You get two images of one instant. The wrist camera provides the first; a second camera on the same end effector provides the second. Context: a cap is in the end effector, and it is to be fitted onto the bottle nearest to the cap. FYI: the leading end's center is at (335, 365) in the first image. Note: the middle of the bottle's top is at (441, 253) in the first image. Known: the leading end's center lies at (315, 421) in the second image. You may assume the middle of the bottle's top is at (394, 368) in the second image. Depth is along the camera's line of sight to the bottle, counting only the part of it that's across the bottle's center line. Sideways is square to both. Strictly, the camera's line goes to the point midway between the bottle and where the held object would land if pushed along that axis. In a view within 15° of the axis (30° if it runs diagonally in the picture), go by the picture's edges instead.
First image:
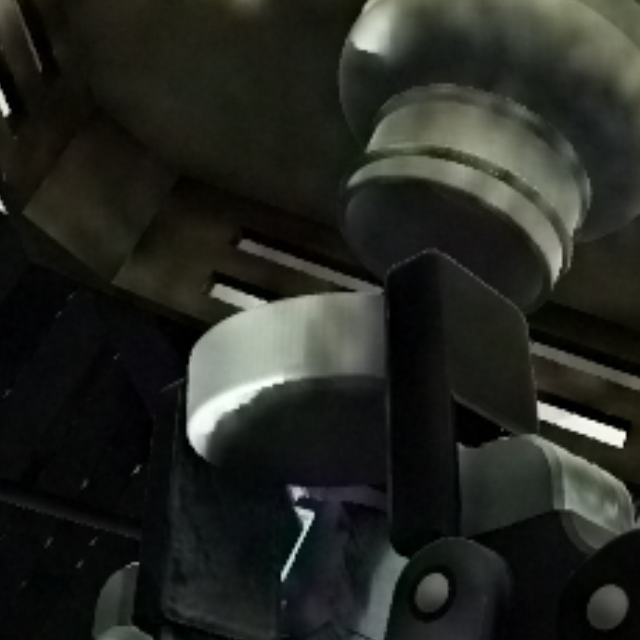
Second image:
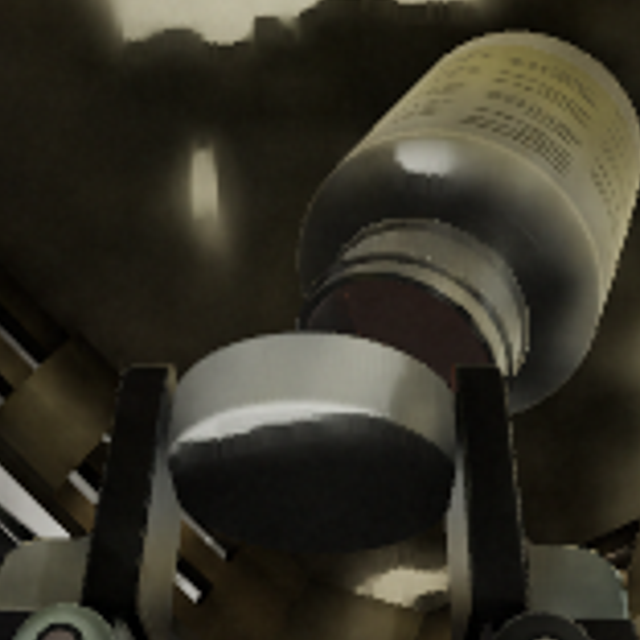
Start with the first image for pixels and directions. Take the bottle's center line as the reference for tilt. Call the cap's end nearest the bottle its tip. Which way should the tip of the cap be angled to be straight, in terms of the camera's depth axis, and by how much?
Toward the camera, 5.4°
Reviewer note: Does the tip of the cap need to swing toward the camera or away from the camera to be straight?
The tip needs to swing 5.4° toward the camera.
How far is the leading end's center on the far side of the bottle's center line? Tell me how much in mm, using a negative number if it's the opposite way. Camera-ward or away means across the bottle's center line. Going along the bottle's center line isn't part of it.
-0.2
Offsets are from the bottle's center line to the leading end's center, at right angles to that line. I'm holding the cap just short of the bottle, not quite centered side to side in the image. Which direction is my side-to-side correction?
Rightward.
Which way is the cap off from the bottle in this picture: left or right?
left
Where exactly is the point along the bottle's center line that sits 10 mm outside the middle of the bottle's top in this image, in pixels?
(416, 307)
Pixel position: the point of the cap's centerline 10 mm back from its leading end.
(337, 431)
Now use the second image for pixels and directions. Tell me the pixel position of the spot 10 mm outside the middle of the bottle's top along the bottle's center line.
(372, 404)
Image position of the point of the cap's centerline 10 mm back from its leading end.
(311, 483)
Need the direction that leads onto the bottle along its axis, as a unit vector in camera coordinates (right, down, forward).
[0.40, -0.55, 0.73]
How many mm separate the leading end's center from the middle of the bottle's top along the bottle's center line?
23.8 mm
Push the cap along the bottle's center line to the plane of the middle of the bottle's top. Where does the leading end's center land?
(373, 333)
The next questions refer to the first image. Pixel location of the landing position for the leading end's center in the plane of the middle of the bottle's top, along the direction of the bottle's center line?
(400, 233)
